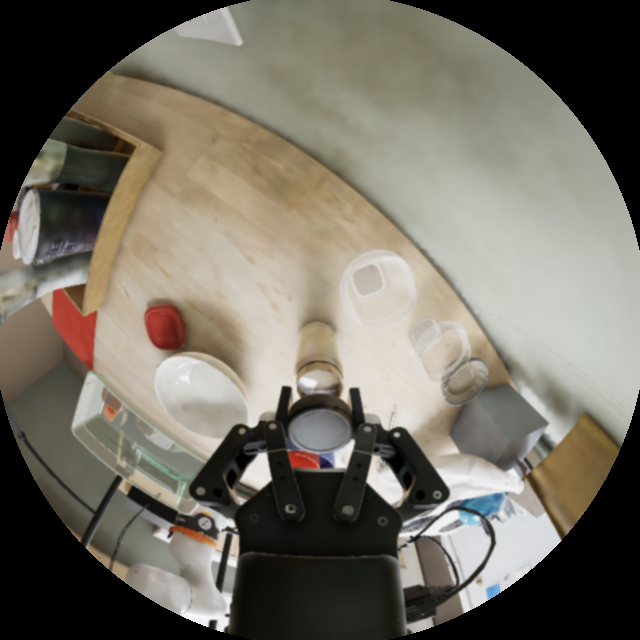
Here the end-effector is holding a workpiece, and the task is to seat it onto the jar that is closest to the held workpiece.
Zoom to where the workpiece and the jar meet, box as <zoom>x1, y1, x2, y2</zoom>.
<zoom>260, 320, 390, 450</zoom>
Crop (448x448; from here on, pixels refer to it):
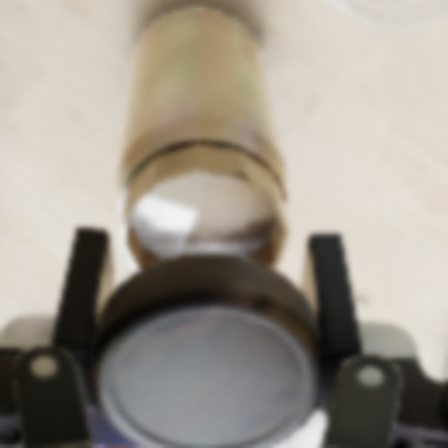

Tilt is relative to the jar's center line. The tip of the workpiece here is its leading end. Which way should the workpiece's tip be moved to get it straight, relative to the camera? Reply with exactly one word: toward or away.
toward

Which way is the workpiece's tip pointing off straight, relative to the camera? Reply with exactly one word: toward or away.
away

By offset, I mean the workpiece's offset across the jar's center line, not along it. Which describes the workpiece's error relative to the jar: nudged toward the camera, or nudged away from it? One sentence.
It's nudged away from the camera.

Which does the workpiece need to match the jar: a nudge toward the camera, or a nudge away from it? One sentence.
It needs a nudge toward the camera.
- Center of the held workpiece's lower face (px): (207, 342)
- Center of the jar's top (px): (203, 239)
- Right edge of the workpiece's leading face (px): (318, 337)
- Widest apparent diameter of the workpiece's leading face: 223 px
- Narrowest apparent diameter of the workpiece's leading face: 171 px
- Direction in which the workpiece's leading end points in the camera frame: [-0.03, -0.21, 0.98]
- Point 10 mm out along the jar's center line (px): (204, 264)
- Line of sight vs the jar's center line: 38°
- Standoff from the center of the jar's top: 33.6 mm
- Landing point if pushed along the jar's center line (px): (204, 248)
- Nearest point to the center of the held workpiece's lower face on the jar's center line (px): (205, 333)
